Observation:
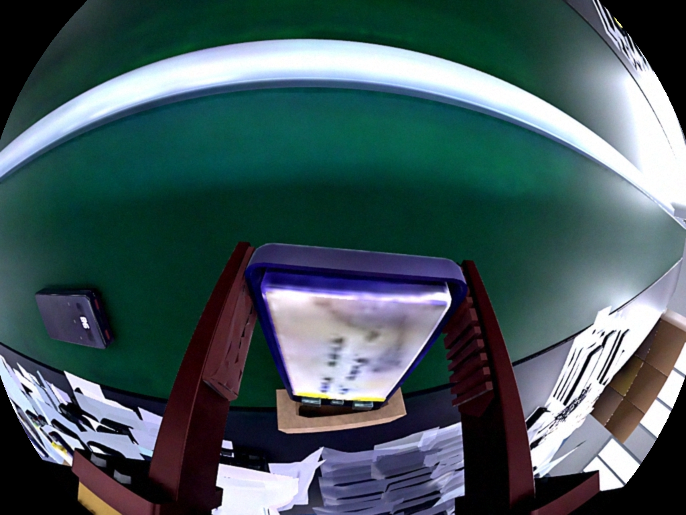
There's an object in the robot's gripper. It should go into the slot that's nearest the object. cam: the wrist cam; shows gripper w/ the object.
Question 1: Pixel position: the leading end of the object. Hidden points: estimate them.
(336, 401)
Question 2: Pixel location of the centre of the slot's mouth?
(342, 405)
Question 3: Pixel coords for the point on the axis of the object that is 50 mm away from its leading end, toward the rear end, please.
(341, 379)
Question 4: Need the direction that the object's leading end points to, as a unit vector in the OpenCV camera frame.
[-0.07, 0.74, 0.67]
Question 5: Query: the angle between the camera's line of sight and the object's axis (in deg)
15°
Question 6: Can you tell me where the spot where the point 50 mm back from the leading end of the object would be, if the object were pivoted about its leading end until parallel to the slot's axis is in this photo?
(341, 385)
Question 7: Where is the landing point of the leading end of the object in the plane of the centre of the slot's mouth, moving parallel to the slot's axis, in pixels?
(336, 401)
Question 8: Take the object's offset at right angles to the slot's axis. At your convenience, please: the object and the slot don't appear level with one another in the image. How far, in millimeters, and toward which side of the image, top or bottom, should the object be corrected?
Toward the bottom, 2.5 mm
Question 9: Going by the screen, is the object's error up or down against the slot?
The error is up on the screen.
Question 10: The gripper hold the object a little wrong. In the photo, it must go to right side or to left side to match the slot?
Right side
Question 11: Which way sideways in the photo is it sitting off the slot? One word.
left
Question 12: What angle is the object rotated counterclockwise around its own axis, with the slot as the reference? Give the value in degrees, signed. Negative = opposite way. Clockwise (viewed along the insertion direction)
-11
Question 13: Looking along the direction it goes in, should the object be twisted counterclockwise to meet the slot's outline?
Yes.
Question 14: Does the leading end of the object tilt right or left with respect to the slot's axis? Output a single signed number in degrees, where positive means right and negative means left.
0
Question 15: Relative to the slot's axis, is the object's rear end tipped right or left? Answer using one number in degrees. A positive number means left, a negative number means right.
0
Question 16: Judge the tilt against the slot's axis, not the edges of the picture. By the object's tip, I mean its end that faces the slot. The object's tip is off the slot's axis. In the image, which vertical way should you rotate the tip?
Up
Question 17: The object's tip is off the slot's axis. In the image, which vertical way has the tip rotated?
Down
